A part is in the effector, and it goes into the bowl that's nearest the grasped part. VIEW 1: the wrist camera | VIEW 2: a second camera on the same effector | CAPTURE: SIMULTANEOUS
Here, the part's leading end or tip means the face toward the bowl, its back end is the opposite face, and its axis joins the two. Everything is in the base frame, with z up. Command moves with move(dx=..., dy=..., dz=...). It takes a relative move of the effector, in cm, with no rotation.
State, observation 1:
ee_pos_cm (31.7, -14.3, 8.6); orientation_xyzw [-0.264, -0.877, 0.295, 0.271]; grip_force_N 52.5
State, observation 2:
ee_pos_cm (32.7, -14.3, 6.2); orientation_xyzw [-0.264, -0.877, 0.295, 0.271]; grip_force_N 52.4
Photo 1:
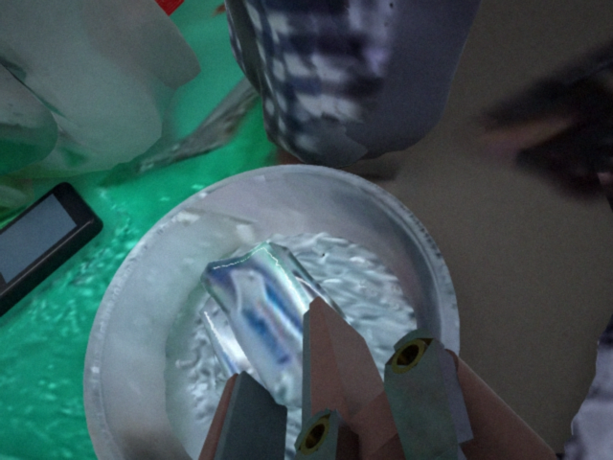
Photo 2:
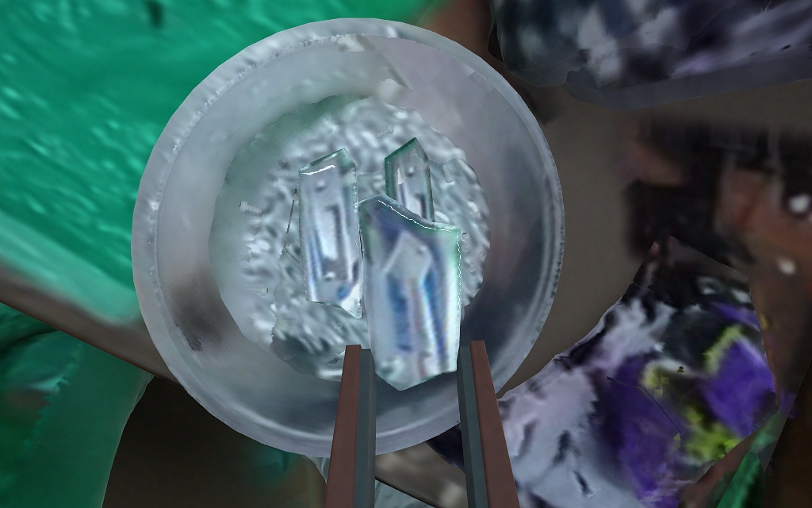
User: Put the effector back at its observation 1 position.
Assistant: move(dx=-1.0, dy=0.0, dz=2.4)
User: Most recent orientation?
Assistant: [-0.264, -0.877, 0.295, 0.271]
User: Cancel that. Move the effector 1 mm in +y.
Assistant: move(dx=0.0, dy=0.1, dz=0.0)
